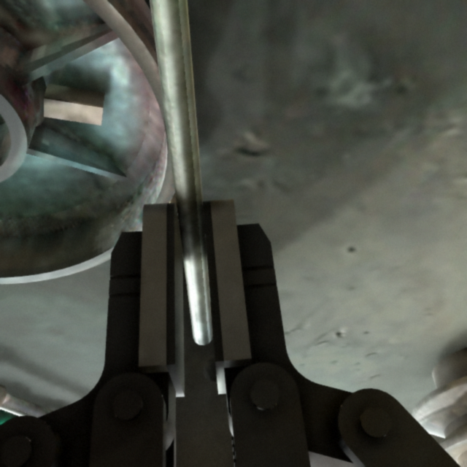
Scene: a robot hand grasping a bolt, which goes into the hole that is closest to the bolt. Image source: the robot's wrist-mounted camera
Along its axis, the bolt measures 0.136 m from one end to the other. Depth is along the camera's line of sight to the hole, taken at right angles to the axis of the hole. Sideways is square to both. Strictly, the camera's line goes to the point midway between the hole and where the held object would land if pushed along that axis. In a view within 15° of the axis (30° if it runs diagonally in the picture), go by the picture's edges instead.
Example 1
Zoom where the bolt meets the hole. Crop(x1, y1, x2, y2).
crop(140, 270, 260, 390)
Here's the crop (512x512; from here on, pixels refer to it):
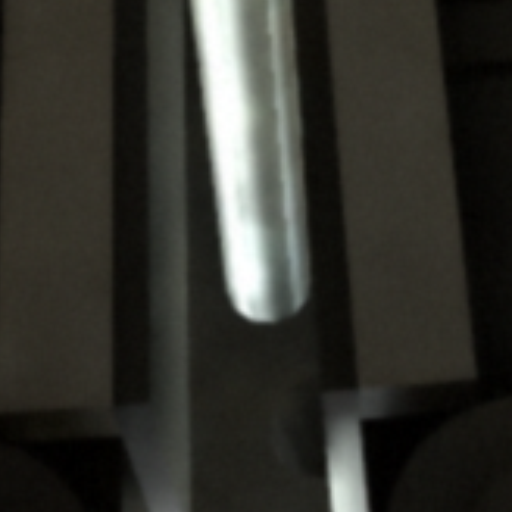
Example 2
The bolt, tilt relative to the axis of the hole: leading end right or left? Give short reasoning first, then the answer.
Leading end at [268, 285]
20 mm back along its center line: [252, 129]
If it were straight, that would be at [204, 139]
The difference has a component of 48.4 px right
At about 15.81 px/mm, that's 48.4 / 15.81 = 3.1 mm
Its back end leans asin(3.1 / 20) = 9° that way, so its leading end points left
Answer: Left
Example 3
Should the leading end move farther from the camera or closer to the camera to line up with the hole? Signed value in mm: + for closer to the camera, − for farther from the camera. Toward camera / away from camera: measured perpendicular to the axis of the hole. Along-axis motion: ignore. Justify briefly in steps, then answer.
Leading end at [268, 285], hole at [324, 424]
Gap along the axis ≈ 19.8 mm
Pushed straight in, it lands at [322, 405]
Its miss has a component of 18.1 px farther from the camera
Scale that way ≈ 11.92 px/mm
Offset = 18.1 / 11.92 = 1.5 mm
Answer: 1.5
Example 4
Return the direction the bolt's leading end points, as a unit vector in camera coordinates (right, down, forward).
[0.01, 0.64, 0.77]
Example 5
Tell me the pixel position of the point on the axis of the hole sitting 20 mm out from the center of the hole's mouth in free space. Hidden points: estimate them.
[270, 304]
